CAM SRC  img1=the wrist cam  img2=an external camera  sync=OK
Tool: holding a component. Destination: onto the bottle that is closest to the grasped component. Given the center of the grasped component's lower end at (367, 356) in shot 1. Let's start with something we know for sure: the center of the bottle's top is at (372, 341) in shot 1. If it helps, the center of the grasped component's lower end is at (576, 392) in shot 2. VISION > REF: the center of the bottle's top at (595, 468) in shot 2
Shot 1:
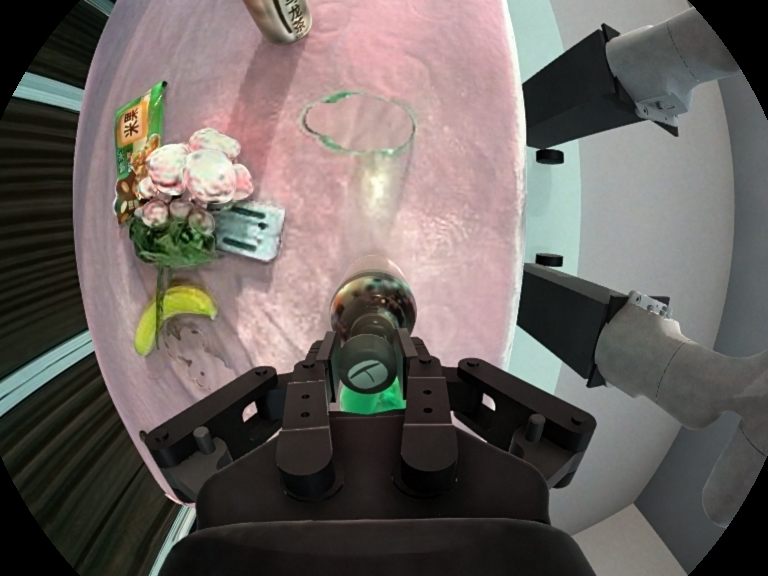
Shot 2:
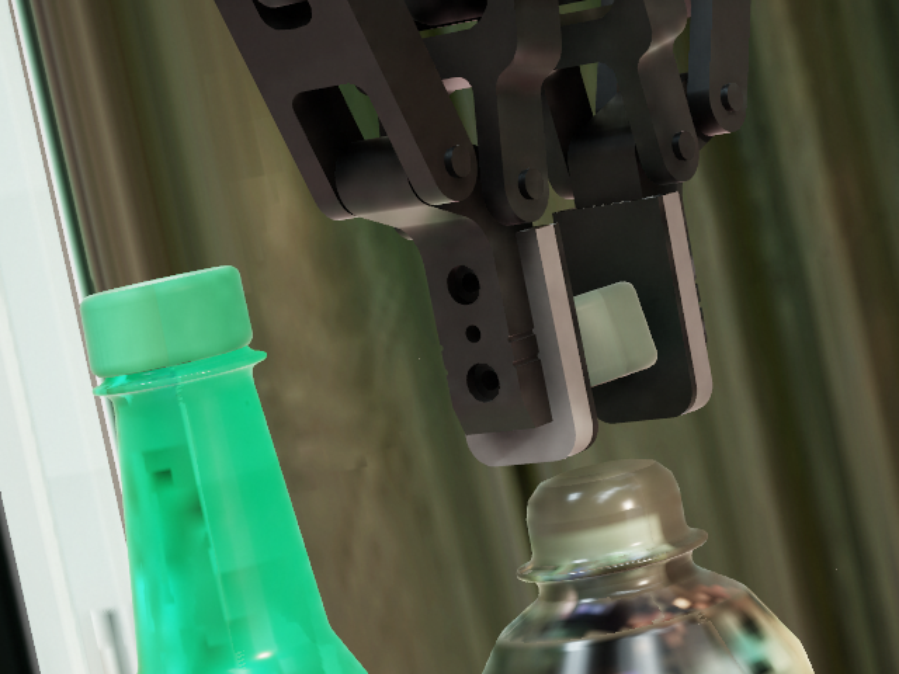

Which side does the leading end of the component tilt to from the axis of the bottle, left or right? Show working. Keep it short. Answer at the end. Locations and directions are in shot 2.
Leading end at (576, 392)
10 mm back along its center line: (557, 336)
If it were straight, that would be at (564, 334)
The difference has a component of 7.6 px left
At about 5.97 px/mm, that's 7.6 / 5.97 = 1.3 mm
Its tail end leans asin(1.3 / 10) = 7° that way, so its leading end points right
=> right
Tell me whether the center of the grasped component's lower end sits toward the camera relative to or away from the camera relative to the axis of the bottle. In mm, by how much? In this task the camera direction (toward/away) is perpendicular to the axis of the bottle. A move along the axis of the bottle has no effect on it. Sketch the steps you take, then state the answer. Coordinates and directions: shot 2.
Shot 2: leading end at (576, 392), bottle at (595, 468)
Shot 1: leading end at (367, 356), bottle at (372, 341)
Let g be the gap along the axis, d the offset away from shot 2's camera, and s the offset to the right in shot 2
s ≈ -0.5 mm
In shot 2 it looks 13.2 mm out along the axis: 0.99 g + 0.12 d = 13.2
In shot 1 it looks -3.1 mm across the axis (right is positive): -0.82 d - 0.58 s = -3.1
Solving: g = 12.8 mm, d = 4.1 mm
=> away, 4.1 mm
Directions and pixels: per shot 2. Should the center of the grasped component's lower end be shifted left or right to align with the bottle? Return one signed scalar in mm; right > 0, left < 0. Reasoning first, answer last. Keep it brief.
Leading end at (576, 392), bottle at (595, 468)
Gap along the axis ≈ 12.8 mm
Pushed straight on, it lands at (592, 466)
Its miss has a component of 3.0 px left
Scale that way ≈ 5.98 px/mm
Offset = 3.0 / 5.98 = 0.5 mm
=> 0.5
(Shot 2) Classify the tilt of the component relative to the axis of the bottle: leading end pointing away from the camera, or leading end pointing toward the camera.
toward
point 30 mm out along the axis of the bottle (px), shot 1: (374, 367)
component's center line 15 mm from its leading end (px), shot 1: (368, 374)
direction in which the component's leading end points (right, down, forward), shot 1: [-0.06, -0.38, 0.92]
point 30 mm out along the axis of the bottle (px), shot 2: (559, 293)
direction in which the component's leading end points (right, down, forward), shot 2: [0.33, 0.94, -0.02]
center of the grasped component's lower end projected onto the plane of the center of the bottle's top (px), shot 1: (367, 345)
